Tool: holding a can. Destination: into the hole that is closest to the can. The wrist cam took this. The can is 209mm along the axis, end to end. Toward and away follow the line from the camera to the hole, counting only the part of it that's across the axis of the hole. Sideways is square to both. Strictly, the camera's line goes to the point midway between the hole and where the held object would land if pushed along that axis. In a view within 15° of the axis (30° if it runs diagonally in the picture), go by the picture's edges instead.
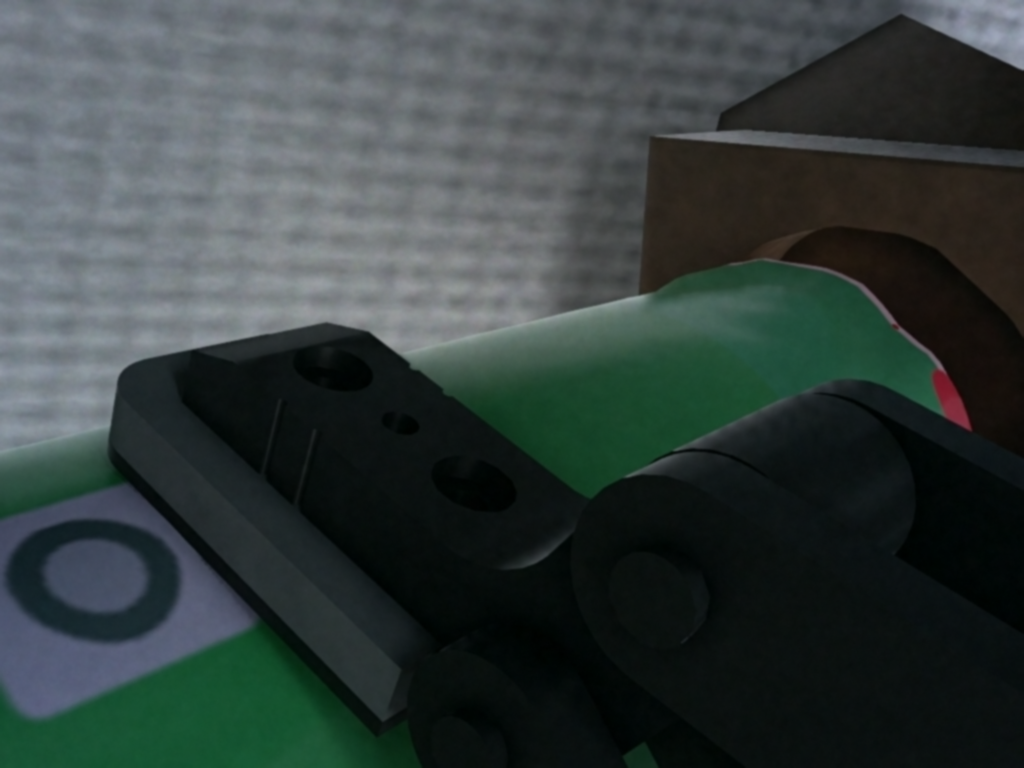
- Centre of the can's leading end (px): [776, 449]
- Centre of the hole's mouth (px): [845, 411]
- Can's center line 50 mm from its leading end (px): [629, 526]
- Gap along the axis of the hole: 23.1 mm
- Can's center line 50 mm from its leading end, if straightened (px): [636, 531]
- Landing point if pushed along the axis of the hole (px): [825, 420]
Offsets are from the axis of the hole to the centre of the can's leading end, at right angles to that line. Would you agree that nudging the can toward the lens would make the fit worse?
No
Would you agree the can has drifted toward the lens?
No
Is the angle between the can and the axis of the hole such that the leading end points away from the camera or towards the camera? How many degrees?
Towards, 1°
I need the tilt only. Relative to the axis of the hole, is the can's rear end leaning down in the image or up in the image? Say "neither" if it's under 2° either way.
neither
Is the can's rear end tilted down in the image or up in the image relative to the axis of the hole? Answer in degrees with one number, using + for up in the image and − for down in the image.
1
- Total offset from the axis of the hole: 4.9 mm
